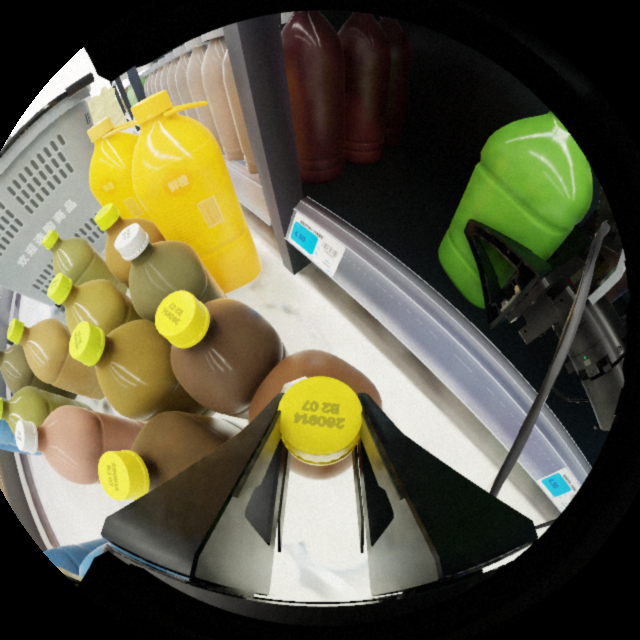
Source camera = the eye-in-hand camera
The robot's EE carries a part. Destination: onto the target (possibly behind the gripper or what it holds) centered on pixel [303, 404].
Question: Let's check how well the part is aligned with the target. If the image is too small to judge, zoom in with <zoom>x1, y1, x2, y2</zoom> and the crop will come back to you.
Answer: <zoom>230, 320, 390, 480</zoom>
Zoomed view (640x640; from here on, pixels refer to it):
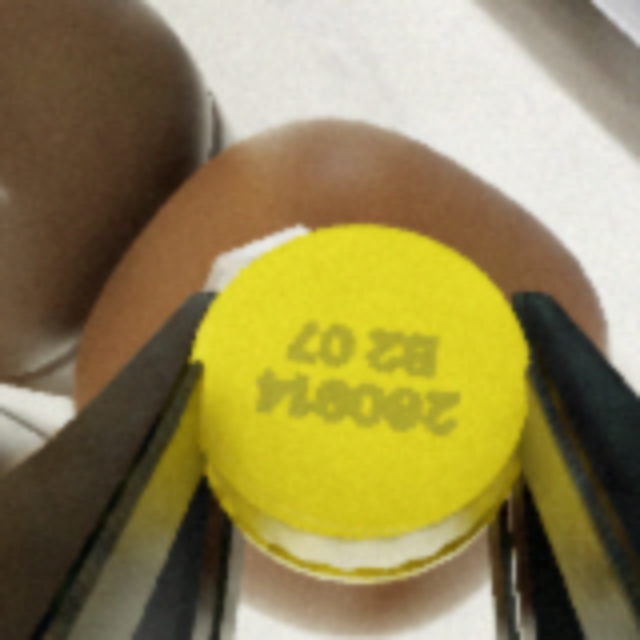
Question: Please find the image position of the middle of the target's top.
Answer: (295, 337)
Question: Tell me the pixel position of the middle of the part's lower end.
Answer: (362, 428)
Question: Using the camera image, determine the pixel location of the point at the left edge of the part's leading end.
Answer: (203, 423)
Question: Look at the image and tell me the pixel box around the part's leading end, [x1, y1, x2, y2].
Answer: [203, 287, 521, 582]
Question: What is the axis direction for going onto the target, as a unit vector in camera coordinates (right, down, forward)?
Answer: [0.05, 0.42, 0.90]
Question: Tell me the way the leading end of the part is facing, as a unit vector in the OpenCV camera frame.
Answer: [0.01, 0.66, 0.75]
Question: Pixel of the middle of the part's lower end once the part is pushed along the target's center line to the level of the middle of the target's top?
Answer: (365, 428)
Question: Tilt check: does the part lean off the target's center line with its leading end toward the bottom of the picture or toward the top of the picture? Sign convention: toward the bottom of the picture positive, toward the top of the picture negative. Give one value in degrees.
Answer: 16
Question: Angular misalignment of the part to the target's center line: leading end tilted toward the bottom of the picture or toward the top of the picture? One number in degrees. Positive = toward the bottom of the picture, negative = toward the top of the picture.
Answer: 16
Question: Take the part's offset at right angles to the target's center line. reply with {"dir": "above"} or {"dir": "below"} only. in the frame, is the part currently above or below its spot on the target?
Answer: {"dir": "below"}
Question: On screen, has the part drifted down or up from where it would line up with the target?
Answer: Down
